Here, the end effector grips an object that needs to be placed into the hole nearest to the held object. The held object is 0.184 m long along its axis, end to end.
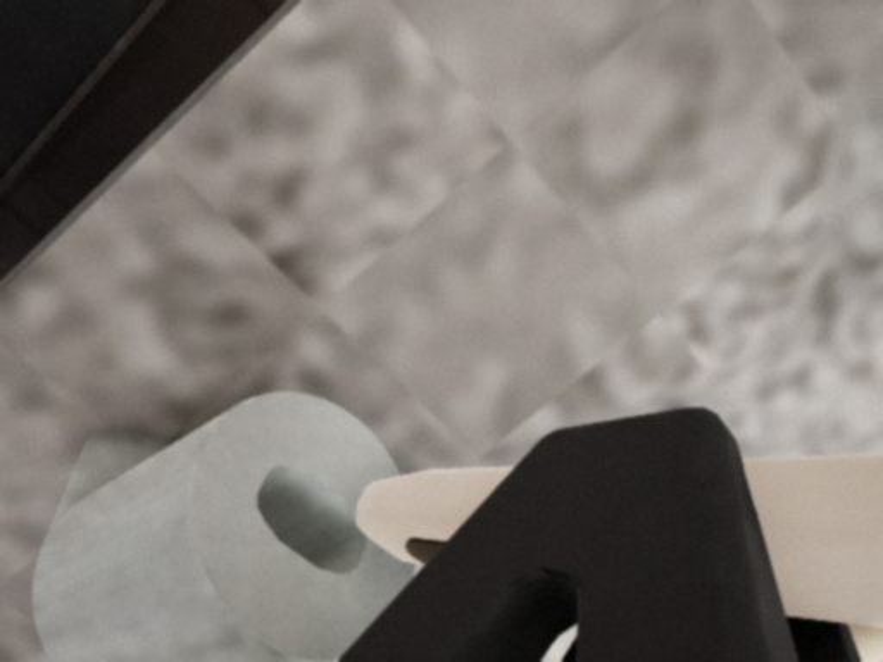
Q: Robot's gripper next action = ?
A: Tilt the object's rear end 15 degrees up in the image and 5 degrees away from the camera, pivoting on its leading end. Move the object 2.3 mm up in the image and 1.0 mm towards the camera. Then slide it straight in.
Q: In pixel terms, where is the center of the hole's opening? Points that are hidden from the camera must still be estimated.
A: (313,519)
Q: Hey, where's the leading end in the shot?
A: (371,521)
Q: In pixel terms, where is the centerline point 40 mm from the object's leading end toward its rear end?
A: (741,535)
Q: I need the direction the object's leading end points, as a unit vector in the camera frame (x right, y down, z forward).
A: [-0.69, 0.11, 0.72]
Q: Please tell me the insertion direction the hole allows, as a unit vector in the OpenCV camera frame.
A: [-0.67, 0.37, 0.64]
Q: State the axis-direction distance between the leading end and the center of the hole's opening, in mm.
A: 7.1 mm
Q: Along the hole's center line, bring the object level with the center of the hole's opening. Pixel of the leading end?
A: (328,538)
